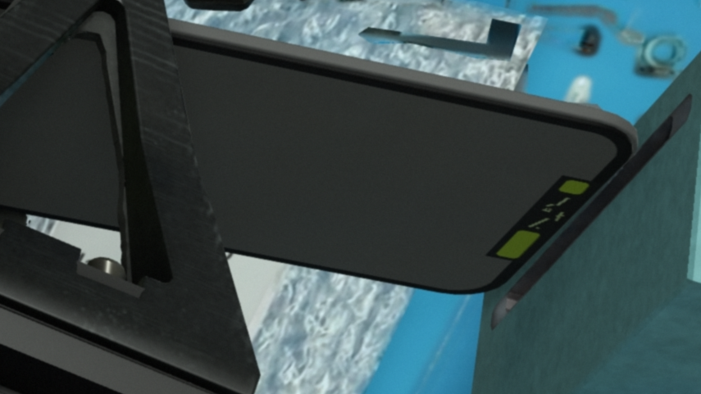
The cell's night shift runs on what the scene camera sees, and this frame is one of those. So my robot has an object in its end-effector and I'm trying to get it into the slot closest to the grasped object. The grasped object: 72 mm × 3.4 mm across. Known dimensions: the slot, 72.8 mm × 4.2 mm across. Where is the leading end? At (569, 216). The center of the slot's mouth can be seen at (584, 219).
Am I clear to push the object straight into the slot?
Not yet. Swing the object's back end 5° up in the image and 4° away from the camera, pivoting on its leading end. Then guide it straight in.
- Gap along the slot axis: 2.6 mm
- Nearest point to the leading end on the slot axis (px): (570, 215)
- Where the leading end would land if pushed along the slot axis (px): (583, 220)
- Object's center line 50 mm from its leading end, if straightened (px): (289, 135)
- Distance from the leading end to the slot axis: 0.3 mm
